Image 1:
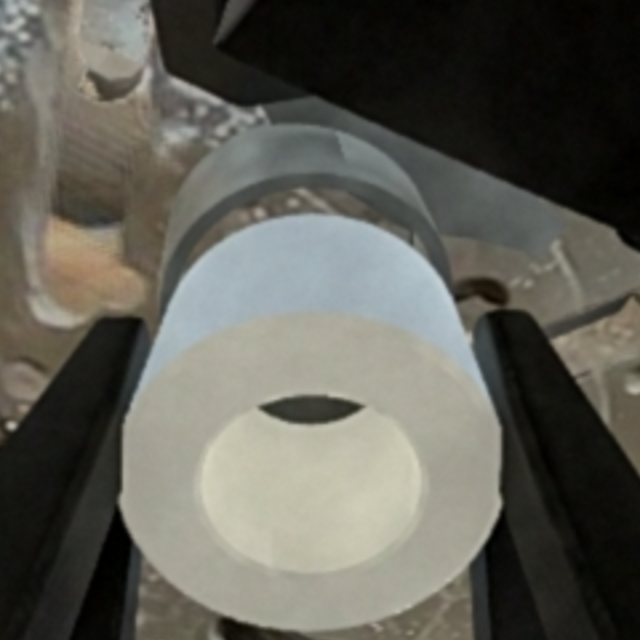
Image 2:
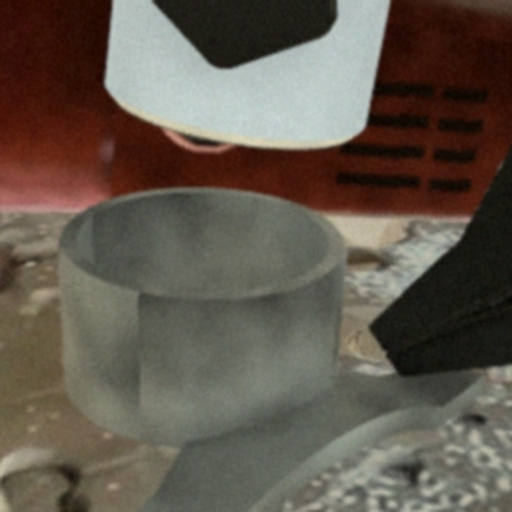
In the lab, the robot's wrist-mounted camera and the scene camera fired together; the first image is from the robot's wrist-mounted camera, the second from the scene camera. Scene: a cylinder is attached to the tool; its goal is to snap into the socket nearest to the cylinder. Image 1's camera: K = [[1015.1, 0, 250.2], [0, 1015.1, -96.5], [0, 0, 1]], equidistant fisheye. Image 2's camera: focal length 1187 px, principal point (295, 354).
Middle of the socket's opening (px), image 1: (307, 308)
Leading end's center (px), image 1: (311, 349)
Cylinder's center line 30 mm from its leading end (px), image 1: (311, 480)
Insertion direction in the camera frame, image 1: [-0.02, -0.09, 1.00]
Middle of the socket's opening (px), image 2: (204, 237)
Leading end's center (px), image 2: (235, 113)
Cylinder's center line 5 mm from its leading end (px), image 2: (240, 75)
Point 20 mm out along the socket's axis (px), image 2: (206, 96)
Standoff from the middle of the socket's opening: 18 mm
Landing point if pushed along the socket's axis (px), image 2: (231, 237)
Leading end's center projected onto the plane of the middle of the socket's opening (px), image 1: (301, 283)
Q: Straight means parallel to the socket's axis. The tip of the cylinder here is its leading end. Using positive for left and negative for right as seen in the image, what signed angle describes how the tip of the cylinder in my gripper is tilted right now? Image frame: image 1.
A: -3°
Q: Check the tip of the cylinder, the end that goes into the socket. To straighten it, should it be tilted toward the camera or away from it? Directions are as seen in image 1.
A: Toward the camera
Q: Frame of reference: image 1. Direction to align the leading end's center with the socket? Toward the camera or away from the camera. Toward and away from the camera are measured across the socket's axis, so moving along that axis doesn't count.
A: Away
